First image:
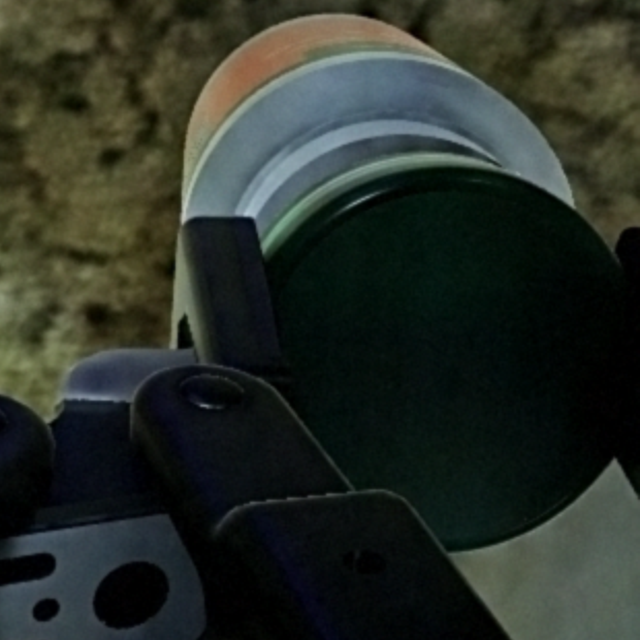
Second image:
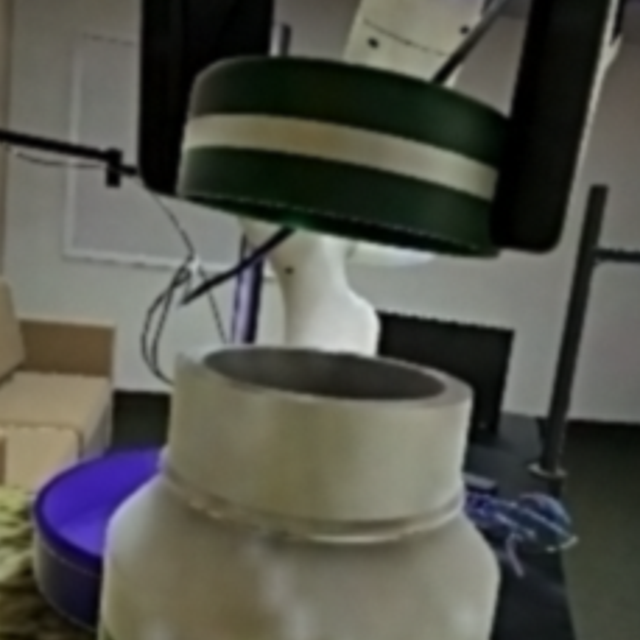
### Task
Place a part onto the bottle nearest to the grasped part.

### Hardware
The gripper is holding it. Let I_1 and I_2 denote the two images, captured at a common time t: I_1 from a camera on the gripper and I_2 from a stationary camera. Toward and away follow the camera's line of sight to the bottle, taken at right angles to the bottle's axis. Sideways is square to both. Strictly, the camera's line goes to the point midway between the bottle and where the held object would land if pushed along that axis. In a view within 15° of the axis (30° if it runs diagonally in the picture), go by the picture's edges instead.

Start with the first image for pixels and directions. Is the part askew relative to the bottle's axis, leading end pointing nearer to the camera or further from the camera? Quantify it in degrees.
0°
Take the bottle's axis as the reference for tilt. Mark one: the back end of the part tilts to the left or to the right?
right
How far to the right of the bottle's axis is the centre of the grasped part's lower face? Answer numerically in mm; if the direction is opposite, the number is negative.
-0.4
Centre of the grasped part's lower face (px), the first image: (414, 336)
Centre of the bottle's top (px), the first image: (396, 293)
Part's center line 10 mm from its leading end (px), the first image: (434, 359)
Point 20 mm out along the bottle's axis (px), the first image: (420, 339)
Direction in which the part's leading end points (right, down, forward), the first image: [0.07, -0.19, 0.98]
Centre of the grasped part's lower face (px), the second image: (338, 229)
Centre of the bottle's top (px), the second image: (324, 369)
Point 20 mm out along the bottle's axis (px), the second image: (343, 211)
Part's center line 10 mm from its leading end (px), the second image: (353, 147)
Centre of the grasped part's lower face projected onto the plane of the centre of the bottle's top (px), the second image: (321, 369)
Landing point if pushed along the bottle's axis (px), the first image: (394, 295)
